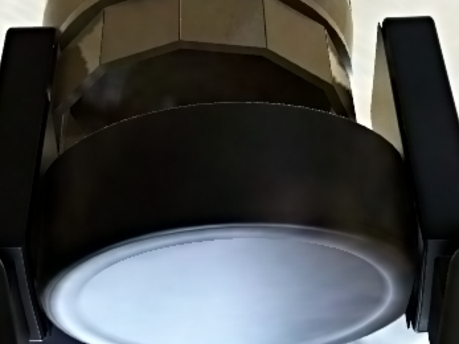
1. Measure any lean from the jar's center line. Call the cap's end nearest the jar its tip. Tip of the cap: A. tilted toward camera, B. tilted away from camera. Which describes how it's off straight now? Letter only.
A
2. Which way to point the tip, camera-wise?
Away from the camera.
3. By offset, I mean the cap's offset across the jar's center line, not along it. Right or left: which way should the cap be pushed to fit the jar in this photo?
It should be pushed to the left.
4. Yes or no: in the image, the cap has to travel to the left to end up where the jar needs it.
Yes
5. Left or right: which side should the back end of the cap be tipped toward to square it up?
Left
